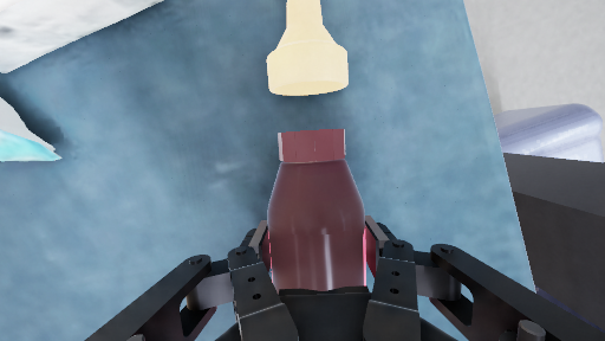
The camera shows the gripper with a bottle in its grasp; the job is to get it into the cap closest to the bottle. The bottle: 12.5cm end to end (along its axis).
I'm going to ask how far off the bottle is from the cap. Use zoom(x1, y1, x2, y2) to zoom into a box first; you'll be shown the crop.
zoom(160, 0, 470, 310)
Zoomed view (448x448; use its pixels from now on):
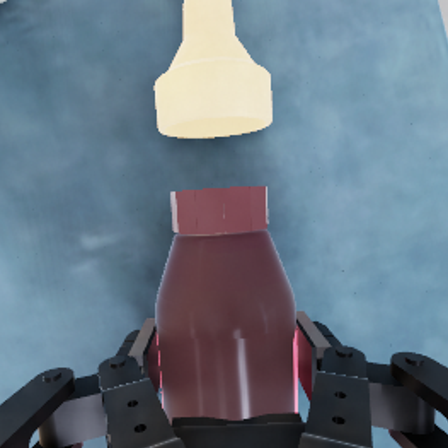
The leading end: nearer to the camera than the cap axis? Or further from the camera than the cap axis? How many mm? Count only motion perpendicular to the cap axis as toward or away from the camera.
Can't tell exactly from this view: probably between 10.0 mm nearer and 5.0 mm further. I'd look again from closer, or from another side.
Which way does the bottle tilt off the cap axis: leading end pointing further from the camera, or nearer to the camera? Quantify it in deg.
Further, 1 degree
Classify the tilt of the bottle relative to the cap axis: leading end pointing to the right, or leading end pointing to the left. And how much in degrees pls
Right, 1 degree
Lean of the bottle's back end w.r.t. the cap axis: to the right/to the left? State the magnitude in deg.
Left, 1 degree
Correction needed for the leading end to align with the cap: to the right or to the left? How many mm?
Left, 0.1 mm
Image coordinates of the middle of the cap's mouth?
[214, 128]
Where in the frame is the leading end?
[218, 189]
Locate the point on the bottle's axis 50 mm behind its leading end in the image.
[225, 314]
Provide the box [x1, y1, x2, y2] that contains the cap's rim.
[165, 116, 266, 137]
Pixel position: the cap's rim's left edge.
[164, 132]
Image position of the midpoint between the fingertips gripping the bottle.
[225, 337]
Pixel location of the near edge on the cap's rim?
[214, 117]
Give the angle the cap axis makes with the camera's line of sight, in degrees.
80 degrees
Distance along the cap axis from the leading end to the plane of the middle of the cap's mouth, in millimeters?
22.9 mm
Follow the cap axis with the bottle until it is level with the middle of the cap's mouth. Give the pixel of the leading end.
[214, 127]
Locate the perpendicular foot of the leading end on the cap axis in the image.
[218, 189]
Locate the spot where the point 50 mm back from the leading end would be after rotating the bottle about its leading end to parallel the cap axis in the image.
[226, 313]
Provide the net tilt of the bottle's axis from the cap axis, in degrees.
2 degrees
